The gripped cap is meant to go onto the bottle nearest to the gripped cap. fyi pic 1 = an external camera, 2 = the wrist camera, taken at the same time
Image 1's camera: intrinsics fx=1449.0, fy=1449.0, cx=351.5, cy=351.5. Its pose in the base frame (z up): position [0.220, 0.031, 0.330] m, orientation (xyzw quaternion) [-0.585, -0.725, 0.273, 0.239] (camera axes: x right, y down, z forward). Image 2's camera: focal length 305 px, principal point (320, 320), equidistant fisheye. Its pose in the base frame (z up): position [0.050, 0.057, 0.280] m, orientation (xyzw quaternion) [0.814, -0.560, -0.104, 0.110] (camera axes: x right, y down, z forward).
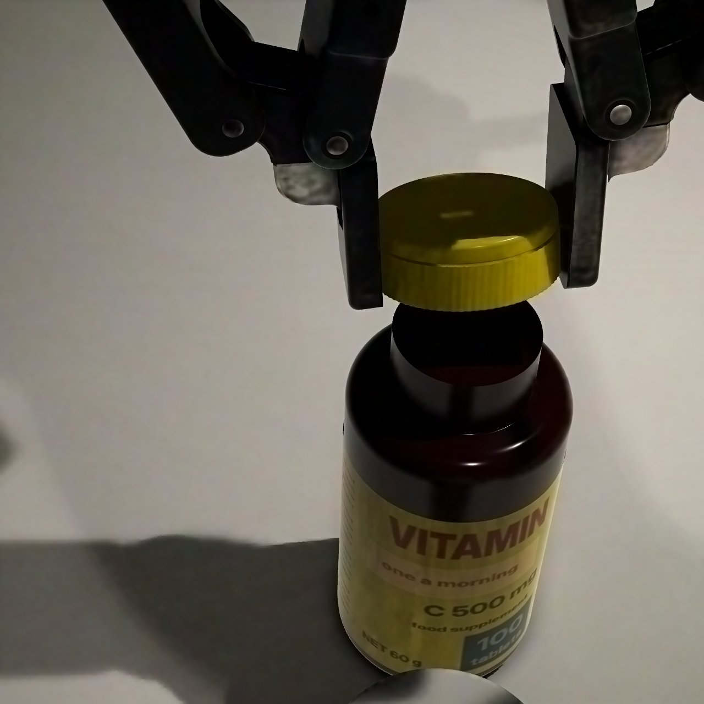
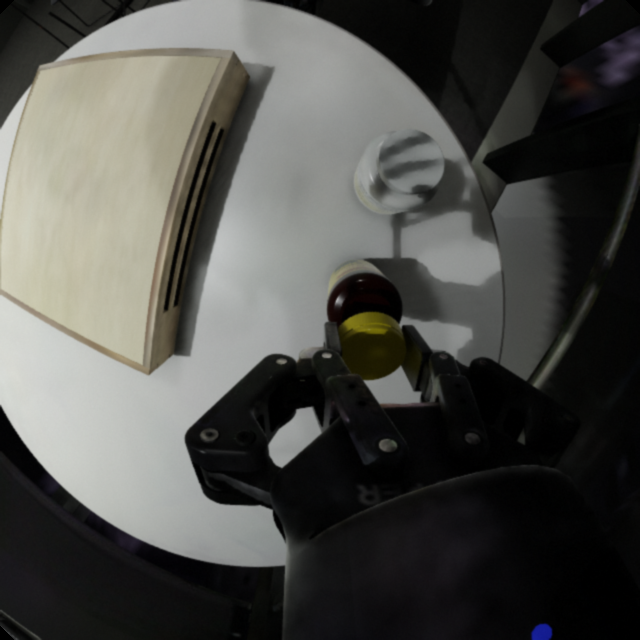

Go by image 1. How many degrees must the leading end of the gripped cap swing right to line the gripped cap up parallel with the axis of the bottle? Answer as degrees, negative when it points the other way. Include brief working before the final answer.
Leading end at (465, 269)
10 mm back along its center line: (463, 225)
If it were straight, that would be at (469, 234)
The difference has a component of 7.0 px left
At about 4.84 px/mm, that's 7.0 / 4.84 = 1.4 mm
Its tail end leans asin(1.4 / 10) = 8° that way, so its leading end points right
So: -8
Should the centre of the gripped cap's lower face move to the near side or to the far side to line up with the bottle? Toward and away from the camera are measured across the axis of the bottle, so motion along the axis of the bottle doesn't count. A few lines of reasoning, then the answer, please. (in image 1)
Image 1: leading end at (465, 269), bottle at (467, 329)
Image 2: leading end at (368, 339), bottle at (368, 320)
Let g be the gap along the axis, d the offset away from image 1's camera, and s the offset to the right in image 1
s ≈ -1.9 mm
In image 1 it looks 12.6 mm out along the axis: 0.69 g + 0.72 d = 12.6
In image 2 it looks -4.0 mm across the axis (right is positive): -0.62 d - 0.78 s = -4.0
Solving: g = 9.0 mm, d = 8.8 mm
So: near side
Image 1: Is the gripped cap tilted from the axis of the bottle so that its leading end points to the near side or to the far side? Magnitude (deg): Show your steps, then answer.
If it were straight, the gripped cap would be seen about 46° from end-on
It's seen about 65° from end-on
Its tail end leans 65 - 46 = 19° to the far side, so its leading end points to the near side
So: near side, 19 degrees
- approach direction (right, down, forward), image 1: [-0.03, 0.68, 0.74]
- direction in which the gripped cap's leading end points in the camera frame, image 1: [0.08, 0.88, 0.48]
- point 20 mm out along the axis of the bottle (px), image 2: (372, 331)
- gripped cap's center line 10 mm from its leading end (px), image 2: (370, 351)
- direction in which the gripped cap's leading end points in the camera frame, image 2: [-0.01, -0.60, 0.80]
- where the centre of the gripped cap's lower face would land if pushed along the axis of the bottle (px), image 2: (366, 334)
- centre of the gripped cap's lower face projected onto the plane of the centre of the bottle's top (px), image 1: (462, 298)
